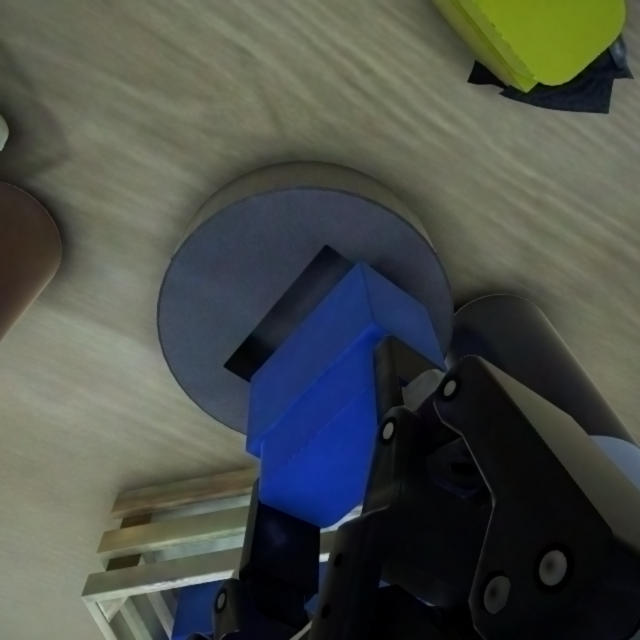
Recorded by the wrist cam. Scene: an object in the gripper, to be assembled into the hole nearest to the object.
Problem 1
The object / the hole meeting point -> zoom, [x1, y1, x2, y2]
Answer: [180, 210, 550, 580]
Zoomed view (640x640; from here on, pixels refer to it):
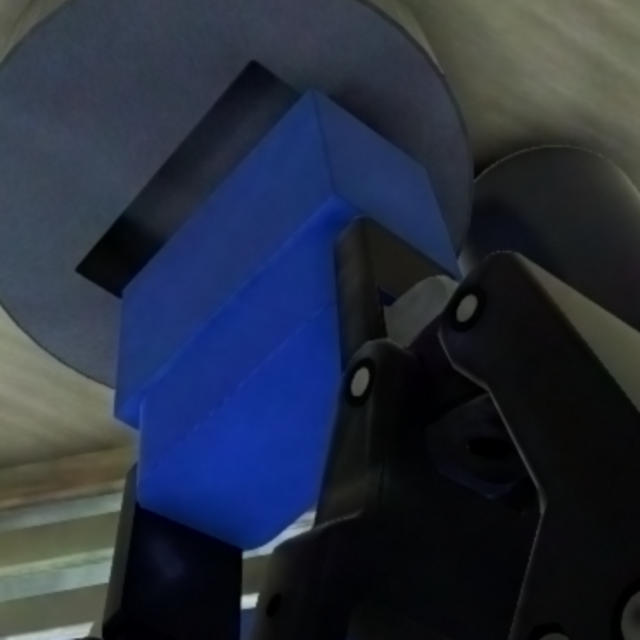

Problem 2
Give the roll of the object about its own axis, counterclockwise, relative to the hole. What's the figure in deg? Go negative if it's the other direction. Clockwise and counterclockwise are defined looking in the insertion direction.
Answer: -1

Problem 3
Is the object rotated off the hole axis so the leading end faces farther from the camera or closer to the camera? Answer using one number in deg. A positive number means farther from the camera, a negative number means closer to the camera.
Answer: -4

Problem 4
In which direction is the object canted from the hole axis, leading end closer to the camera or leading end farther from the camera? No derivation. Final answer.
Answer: Closer

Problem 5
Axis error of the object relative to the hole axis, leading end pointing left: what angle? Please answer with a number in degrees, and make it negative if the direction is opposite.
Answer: 1

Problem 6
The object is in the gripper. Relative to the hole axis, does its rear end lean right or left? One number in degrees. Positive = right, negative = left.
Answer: 1

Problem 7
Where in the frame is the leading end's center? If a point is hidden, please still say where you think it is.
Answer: [269, 232]

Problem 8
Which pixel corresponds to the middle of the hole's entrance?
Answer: [218, 209]

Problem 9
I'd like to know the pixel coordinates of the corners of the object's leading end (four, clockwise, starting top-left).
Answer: [311, 85], [426, 169], [232, 356], [121, 291]

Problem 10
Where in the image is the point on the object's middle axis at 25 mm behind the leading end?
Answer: [278, 308]

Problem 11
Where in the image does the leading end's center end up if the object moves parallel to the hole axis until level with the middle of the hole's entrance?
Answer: [266, 205]

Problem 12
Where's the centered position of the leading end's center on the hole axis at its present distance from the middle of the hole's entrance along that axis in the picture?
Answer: [219, 236]
